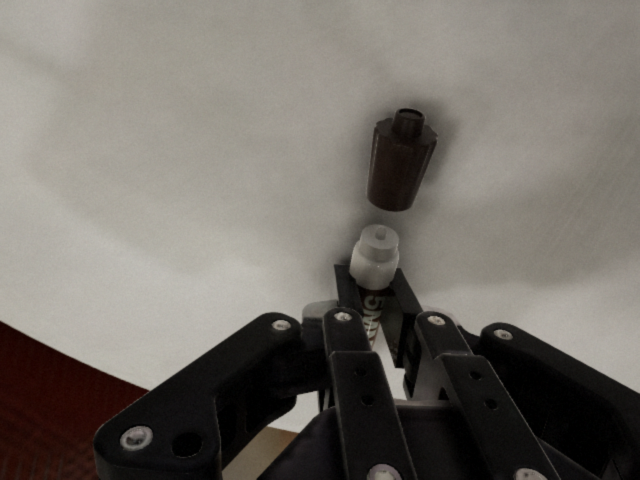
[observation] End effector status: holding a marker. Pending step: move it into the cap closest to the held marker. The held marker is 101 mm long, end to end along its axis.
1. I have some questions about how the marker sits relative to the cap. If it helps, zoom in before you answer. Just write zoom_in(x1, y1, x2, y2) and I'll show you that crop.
zoom_in(310, 170, 470, 330)
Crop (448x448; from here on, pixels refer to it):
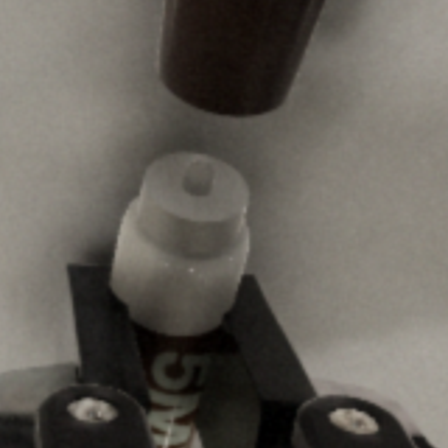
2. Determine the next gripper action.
It's lined up and straight, so guide it straight in.
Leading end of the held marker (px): (202, 162)
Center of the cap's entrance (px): (223, 77)
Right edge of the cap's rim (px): (285, 91)
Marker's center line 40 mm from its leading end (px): (151, 373)
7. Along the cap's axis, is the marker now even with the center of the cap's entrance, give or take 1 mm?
No
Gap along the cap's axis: 13 mm
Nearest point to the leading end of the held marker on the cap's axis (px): (202, 162)
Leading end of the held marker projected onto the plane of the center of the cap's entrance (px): (223, 77)
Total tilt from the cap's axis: 1°
